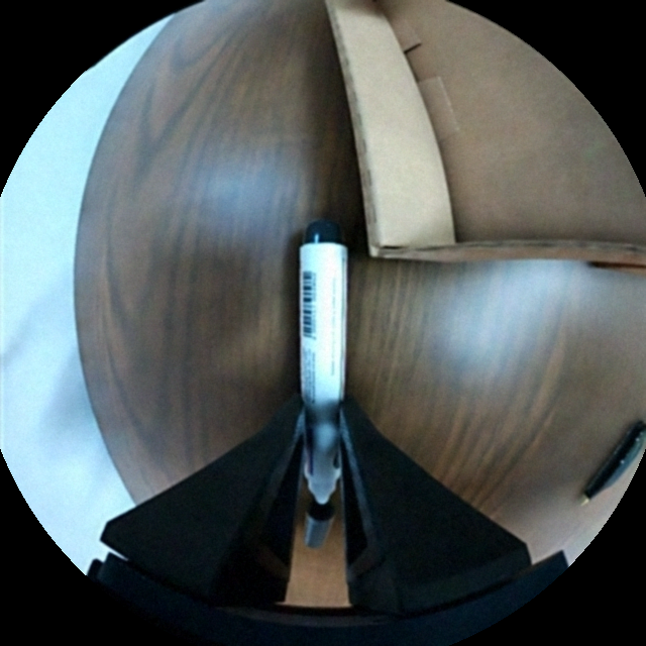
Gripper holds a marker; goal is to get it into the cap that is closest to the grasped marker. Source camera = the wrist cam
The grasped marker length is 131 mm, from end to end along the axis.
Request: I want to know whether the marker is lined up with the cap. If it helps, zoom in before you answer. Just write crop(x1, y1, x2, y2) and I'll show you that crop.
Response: crop(260, 460, 370, 570)
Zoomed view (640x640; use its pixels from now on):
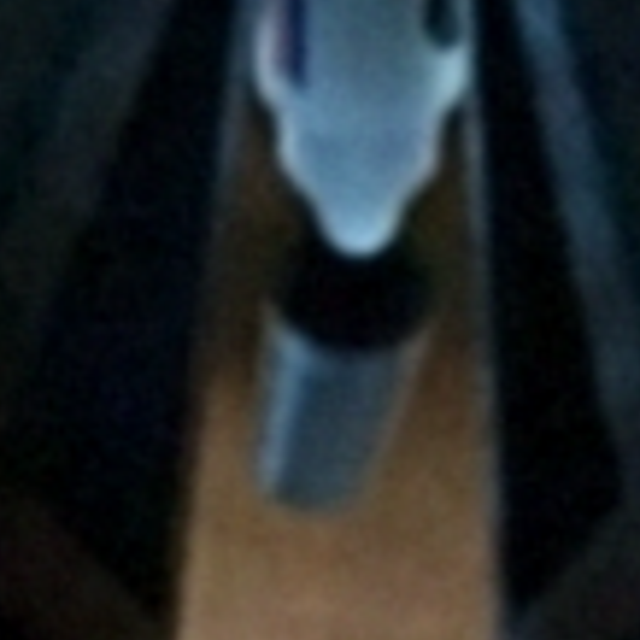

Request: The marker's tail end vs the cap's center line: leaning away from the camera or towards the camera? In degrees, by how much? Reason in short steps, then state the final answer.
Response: Leading end at (358, 269)
30 mm back along its center line: (360, 49)
If it were straight, that would be at (402, 55)
The difference has a component of 0.4 px away from the camera
At about 8.63 px/mm, that's 0.4 / 8.63 = 0.0 mm
Its tail end leans asin(0.0 / 30) = 0° that way
So: 0°

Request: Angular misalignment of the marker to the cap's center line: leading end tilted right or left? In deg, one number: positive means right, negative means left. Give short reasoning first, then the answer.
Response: Leading end at (358, 269)
30 mm back along its center line: (360, 49)
If it were straight, that would be at (402, 55)
The difference has a component of 42.6 px left
At about 12.97 px/mm, that's 42.6 / 12.97 = 3.3 mm
Its tail end leans asin(3.3 / 30) = 6° that way, so its leading end points right
So: 6

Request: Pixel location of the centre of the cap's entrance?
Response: (353, 290)

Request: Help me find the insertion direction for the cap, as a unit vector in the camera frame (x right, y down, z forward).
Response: [-0.11, 0.98, 0.18]

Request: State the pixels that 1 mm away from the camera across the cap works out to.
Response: 8.0

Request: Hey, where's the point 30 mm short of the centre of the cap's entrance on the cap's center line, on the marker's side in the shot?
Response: (394, 90)

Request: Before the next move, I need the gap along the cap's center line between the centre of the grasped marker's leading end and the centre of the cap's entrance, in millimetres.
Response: 5.9 mm

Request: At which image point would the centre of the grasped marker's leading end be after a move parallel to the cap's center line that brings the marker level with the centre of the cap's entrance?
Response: (351, 303)

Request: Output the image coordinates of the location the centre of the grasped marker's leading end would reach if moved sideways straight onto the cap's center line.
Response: (360, 257)
